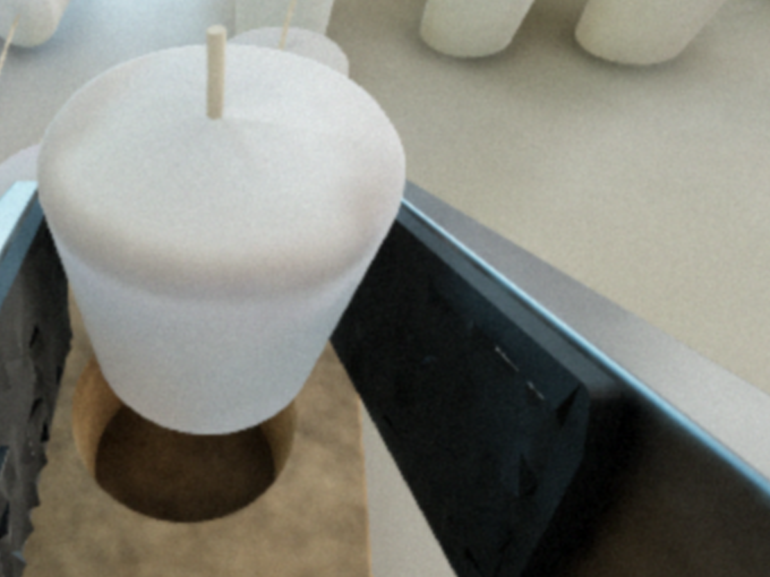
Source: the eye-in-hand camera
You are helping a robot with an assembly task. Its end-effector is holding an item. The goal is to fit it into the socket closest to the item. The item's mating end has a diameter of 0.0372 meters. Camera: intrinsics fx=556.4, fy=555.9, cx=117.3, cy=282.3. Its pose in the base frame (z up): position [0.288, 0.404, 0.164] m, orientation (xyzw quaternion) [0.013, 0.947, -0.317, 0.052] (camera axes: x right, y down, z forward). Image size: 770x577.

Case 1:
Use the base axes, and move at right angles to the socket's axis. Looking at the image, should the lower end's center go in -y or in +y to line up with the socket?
+y
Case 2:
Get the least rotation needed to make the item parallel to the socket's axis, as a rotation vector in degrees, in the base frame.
[-1, 1, 0]
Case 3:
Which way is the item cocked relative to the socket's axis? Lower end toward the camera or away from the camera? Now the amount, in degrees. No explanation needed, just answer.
1 degree toward
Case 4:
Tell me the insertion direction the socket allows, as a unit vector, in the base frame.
[0.00, 0.00, -1.00]
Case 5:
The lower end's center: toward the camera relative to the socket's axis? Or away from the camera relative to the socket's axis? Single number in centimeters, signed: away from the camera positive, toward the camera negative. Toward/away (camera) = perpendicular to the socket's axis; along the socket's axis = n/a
0.58
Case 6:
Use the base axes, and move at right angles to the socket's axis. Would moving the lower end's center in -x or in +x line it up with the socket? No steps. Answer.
+x
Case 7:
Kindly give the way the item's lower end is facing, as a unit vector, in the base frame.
[0.02, 0.01, -1.00]
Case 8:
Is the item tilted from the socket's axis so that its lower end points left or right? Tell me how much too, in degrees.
1 degree left
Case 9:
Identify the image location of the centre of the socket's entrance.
(180, 405)
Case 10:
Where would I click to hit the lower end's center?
(201, 337)
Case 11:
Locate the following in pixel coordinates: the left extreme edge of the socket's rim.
(72, 403)
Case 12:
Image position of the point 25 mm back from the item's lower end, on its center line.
(208, 229)
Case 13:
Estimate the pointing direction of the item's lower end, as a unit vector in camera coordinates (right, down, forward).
[0.08, 0.61, 0.79]
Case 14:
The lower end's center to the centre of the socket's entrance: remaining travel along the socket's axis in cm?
1.30 cm
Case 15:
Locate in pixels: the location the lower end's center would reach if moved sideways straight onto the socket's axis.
(179, 370)
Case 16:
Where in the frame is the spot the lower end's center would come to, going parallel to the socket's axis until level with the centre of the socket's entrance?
(200, 375)
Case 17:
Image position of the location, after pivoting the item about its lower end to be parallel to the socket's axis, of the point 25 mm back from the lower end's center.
(203, 232)
